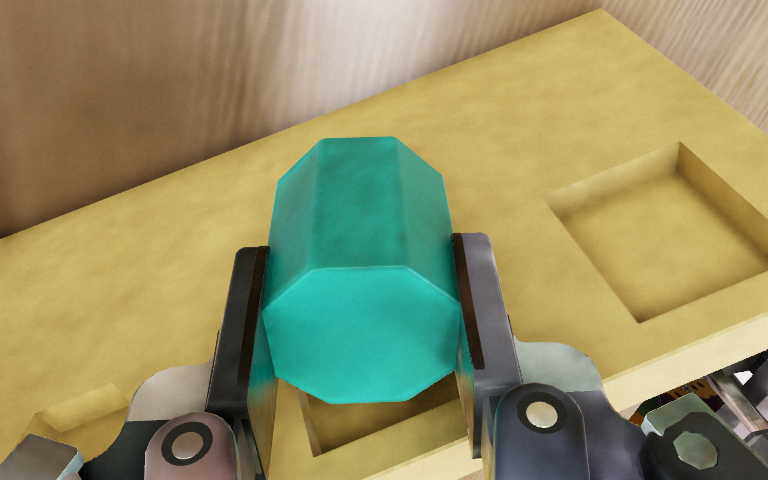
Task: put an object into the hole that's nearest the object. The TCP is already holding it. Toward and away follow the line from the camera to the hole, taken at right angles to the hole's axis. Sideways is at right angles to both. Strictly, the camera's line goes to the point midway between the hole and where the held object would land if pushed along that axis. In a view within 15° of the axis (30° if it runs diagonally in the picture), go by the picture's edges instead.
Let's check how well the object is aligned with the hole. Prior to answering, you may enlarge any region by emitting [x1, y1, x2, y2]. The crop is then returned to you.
[180, 70, 590, 480]
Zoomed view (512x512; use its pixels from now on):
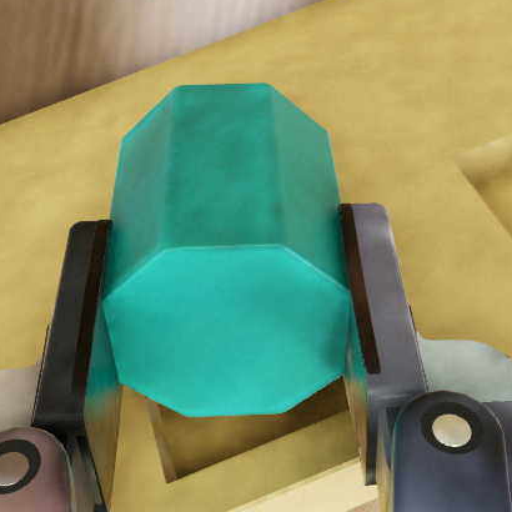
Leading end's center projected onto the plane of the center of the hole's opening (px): (239, 335)
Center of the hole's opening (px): (240, 336)
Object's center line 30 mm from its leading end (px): (227, 191)

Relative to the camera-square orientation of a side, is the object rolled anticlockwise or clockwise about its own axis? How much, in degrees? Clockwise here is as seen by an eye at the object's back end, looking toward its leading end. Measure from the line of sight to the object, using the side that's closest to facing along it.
Clockwise, 1 degree

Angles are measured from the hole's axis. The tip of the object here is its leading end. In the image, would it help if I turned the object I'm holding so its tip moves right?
Yes

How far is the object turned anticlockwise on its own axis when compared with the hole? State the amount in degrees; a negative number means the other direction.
-15

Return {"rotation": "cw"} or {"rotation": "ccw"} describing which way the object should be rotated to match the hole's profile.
{"rotation": "ccw"}
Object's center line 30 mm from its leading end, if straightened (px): (185, 211)
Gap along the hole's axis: 0.0049 m

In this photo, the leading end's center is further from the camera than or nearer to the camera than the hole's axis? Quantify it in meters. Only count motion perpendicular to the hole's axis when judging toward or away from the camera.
Further, 0.0003 m
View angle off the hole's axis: 36 degrees
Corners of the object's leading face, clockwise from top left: (185, 245), (277, 242), (291, 414), (177, 418)

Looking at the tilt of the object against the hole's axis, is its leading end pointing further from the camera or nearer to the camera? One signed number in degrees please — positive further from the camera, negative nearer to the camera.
-3
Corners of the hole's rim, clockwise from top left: (118, 289), (300, 217), (388, 392), (166, 484)
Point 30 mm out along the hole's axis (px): (195, 232)
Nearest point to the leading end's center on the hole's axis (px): (234, 321)

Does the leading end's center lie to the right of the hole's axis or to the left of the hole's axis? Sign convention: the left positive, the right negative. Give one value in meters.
0.0002
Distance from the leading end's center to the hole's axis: 0.0004 m
